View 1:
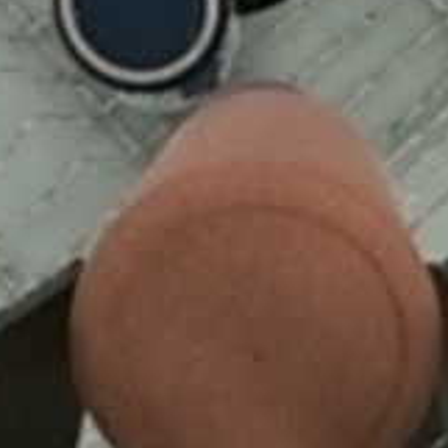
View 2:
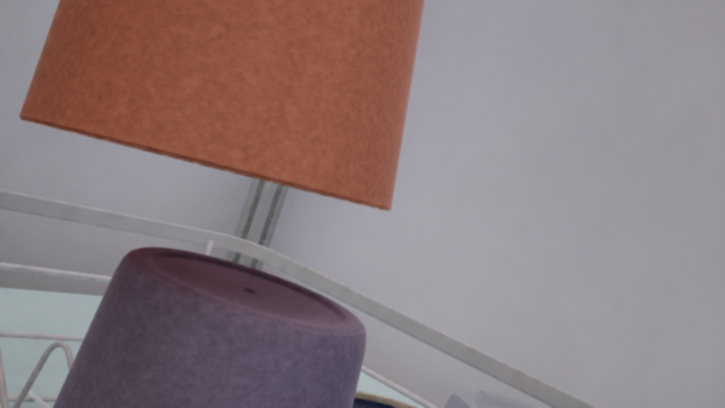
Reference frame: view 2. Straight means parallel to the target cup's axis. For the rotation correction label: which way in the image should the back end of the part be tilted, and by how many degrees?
Right, 4.5°

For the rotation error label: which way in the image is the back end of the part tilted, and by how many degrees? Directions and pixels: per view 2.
Left, 4.5°

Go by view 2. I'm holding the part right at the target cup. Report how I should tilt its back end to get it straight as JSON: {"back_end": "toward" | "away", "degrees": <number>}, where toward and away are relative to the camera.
{"back_end": "toward", "degrees": 3.7}

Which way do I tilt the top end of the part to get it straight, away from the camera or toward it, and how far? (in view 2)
Toward the camera, 3.7 degrees

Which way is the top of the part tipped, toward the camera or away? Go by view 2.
away

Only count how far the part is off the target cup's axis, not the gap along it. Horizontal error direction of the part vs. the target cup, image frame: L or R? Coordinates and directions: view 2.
L
